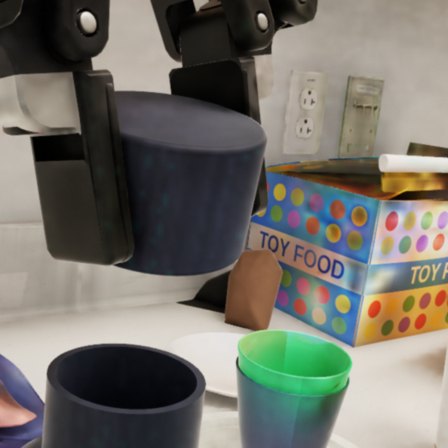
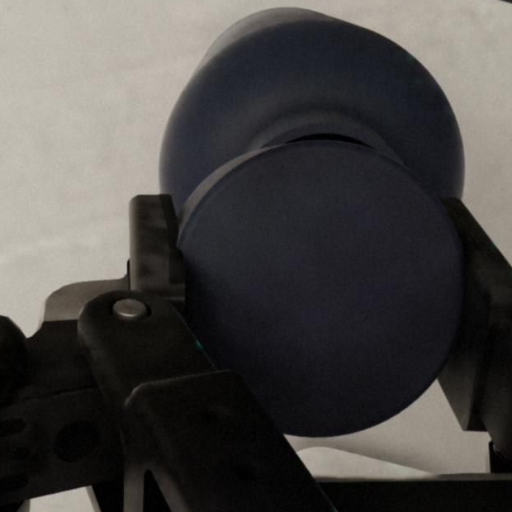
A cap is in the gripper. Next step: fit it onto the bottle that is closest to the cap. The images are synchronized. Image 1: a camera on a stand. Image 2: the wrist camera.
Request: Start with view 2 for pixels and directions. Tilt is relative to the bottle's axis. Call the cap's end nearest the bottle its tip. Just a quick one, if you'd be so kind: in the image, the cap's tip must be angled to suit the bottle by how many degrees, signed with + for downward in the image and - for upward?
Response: -10°
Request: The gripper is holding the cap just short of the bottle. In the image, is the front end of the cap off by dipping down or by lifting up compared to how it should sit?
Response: down
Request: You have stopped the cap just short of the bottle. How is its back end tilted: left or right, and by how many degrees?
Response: Right, 6°
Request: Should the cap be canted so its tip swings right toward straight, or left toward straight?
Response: Right
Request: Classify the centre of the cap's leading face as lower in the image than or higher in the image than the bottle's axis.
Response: Lower
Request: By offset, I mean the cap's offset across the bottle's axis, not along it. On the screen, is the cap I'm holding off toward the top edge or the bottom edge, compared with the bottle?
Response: bottom
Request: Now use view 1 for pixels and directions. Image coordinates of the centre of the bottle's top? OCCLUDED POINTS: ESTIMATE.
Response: (126, 374)
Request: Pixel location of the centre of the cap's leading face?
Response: (152, 233)
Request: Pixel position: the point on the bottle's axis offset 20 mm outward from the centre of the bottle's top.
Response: (134, 291)
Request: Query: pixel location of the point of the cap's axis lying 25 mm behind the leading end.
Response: (169, 129)
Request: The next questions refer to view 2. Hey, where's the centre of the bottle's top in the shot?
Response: (323, 216)
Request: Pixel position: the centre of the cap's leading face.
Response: (290, 272)
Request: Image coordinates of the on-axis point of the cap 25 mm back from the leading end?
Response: (316, 289)
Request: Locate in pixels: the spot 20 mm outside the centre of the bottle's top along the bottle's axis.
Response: (331, 239)
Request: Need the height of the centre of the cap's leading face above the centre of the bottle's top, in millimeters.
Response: 31.9 mm
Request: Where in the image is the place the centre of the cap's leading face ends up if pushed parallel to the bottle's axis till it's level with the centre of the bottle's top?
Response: (283, 229)
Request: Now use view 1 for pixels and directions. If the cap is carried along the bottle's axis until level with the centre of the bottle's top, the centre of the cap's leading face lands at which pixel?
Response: (140, 362)
